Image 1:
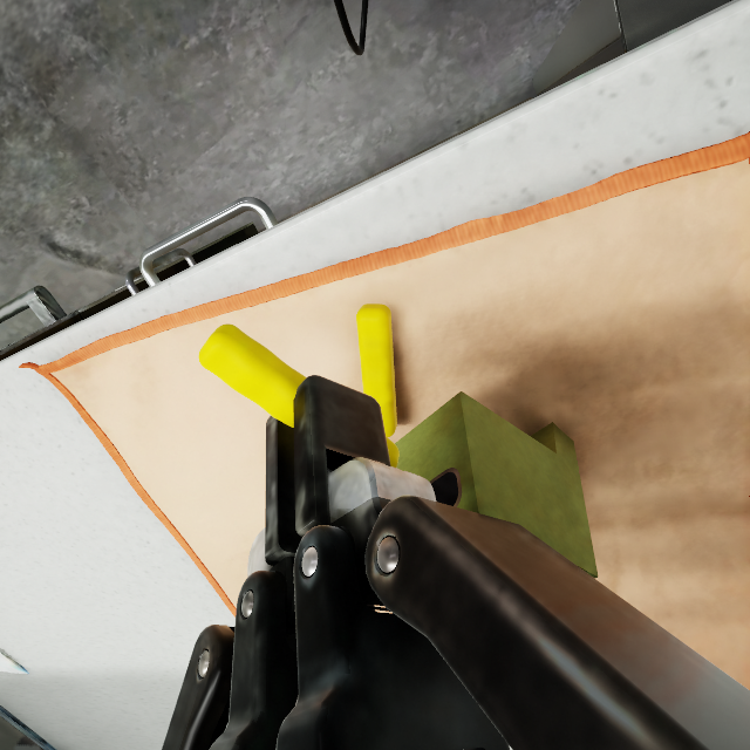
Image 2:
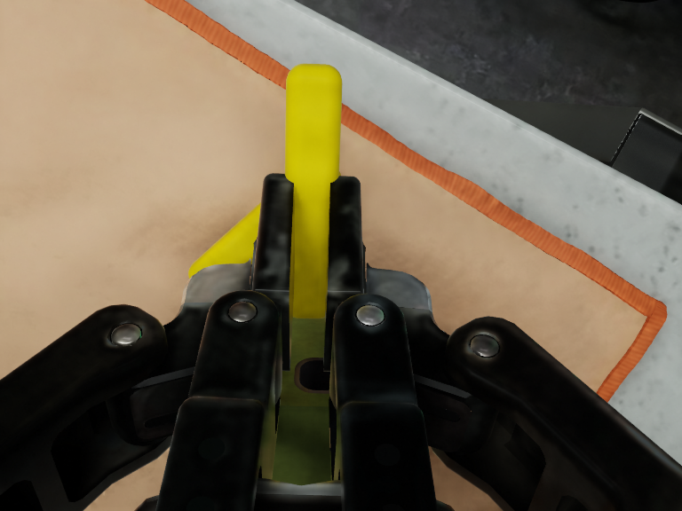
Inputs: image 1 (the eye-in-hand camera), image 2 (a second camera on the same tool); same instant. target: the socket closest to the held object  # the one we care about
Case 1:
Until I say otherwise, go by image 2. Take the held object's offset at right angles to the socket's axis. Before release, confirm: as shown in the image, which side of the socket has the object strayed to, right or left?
Left
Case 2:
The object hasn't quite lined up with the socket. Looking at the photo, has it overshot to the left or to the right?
It has overshot to the left.
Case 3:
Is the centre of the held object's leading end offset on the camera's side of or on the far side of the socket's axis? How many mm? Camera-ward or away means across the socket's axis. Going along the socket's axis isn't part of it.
4.1 mm to the far side
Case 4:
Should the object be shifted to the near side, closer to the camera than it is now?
Yes
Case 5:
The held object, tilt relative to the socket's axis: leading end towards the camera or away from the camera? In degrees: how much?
10° towards
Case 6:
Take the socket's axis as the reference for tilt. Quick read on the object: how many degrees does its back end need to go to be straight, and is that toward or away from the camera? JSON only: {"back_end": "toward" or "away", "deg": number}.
{"back_end": "toward", "deg": 10}
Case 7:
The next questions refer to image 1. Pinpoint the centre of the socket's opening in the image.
[441, 495]
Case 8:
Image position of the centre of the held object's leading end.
[389, 469]
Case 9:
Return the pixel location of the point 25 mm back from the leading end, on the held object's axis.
[312, 413]
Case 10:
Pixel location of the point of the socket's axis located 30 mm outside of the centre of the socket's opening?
[347, 445]
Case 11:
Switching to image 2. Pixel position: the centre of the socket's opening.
[325, 375]
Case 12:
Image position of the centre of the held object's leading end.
[308, 315]
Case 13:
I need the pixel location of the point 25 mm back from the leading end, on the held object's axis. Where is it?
[311, 207]
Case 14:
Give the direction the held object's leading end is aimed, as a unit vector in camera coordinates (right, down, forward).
[-0.04, 0.95, 0.32]
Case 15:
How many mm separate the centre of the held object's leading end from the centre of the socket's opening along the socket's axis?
13.6 mm
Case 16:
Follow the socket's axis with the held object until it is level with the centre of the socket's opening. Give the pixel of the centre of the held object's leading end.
[307, 363]
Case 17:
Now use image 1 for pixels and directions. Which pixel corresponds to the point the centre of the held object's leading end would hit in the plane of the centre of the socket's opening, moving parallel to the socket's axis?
[428, 489]
